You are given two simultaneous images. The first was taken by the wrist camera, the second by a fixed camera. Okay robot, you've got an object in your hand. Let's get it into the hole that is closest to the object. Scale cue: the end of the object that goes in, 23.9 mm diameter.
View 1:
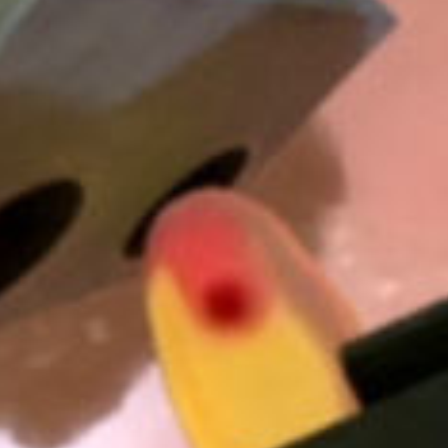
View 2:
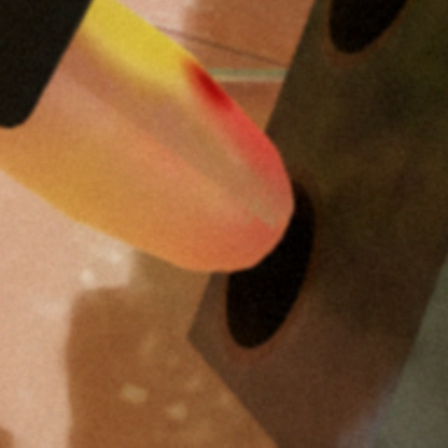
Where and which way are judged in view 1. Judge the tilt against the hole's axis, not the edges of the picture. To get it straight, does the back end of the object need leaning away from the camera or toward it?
Away from the camera
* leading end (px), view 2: (275, 238)
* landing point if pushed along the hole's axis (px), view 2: (282, 241)
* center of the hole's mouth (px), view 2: (267, 262)
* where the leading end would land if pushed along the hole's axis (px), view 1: (182, 197)
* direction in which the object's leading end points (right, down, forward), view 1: [-0.43, -0.88, 0.18]
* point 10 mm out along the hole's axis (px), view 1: (230, 253)
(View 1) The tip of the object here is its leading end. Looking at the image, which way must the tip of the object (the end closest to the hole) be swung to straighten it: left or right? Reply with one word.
left
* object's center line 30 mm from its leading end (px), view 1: (275, 386)
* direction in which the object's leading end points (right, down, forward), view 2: [0.81, 0.58, 0.07]
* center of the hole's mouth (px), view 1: (187, 204)
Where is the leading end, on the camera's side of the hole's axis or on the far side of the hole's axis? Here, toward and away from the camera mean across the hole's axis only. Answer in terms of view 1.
camera's side
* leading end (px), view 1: (187, 203)
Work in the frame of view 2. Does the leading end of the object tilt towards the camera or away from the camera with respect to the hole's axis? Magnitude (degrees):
towards, 7.7 degrees
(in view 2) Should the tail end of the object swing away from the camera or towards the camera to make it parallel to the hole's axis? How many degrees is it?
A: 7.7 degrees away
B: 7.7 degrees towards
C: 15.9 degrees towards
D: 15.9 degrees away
B
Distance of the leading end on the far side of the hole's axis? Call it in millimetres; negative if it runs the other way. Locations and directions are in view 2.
-2.4
